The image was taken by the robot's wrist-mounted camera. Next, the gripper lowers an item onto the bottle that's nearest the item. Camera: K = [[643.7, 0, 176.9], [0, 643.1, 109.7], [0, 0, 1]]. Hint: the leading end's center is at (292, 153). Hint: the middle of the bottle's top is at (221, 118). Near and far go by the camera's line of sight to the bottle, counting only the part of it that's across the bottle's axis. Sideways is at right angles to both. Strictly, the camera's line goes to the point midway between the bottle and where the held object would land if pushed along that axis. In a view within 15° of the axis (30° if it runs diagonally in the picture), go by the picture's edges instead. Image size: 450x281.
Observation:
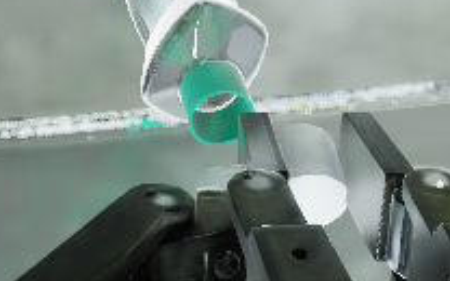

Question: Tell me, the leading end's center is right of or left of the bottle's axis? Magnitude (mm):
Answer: 15 mm right
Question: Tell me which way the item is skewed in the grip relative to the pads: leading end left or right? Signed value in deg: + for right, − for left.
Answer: -2.3
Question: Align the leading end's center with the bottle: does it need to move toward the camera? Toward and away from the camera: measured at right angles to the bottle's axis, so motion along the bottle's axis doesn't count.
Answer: yes
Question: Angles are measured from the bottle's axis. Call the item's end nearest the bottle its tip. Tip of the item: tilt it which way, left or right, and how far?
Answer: 7.1° to the left
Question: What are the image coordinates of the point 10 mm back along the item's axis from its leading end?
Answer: (299, 181)
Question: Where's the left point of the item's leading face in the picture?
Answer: (251, 165)
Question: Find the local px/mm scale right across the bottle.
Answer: 3.4
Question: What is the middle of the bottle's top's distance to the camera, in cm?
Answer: 19.0 cm
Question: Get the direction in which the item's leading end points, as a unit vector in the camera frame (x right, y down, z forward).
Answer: [-0.06, -0.68, 0.73]
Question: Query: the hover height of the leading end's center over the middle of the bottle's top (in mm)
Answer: 18
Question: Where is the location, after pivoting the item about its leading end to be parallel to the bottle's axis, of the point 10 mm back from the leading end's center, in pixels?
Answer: (303, 178)
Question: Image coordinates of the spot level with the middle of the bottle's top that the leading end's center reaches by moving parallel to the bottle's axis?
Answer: (274, 115)
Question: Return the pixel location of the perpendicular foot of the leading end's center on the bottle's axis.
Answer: (235, 157)
